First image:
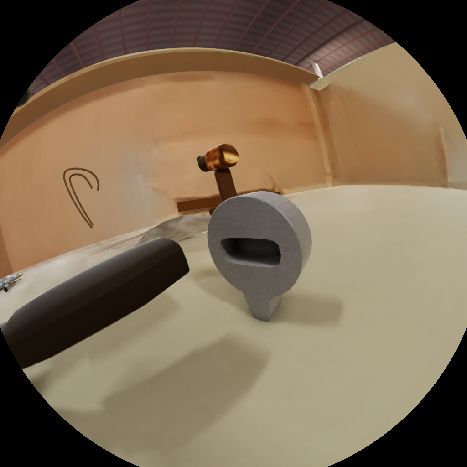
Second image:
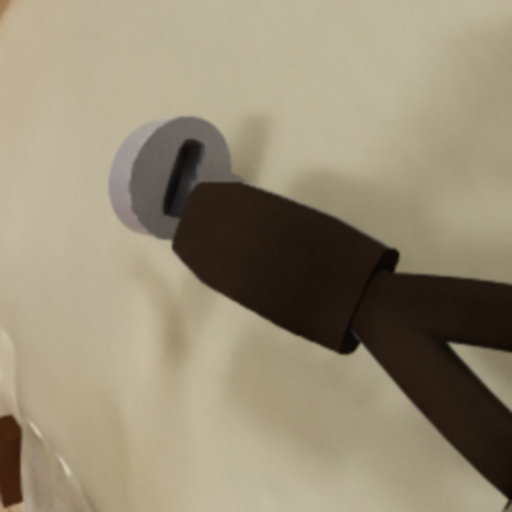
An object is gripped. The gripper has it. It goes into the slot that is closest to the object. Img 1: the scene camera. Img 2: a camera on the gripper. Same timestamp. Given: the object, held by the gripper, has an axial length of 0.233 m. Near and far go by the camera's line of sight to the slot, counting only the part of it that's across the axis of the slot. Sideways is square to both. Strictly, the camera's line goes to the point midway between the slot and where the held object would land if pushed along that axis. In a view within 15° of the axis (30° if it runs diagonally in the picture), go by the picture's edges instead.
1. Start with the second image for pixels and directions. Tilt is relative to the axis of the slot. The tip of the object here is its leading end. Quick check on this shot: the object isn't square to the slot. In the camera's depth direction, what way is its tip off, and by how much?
Toward the camera, 4°
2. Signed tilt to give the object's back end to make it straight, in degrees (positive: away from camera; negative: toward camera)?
-4°
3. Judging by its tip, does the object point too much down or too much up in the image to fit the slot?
up
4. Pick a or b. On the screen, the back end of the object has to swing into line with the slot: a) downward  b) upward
b
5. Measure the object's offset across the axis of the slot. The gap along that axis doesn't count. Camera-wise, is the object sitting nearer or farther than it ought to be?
nearer
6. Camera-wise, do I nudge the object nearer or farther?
farther
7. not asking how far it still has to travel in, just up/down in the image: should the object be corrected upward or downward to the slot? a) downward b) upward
b
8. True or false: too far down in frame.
True
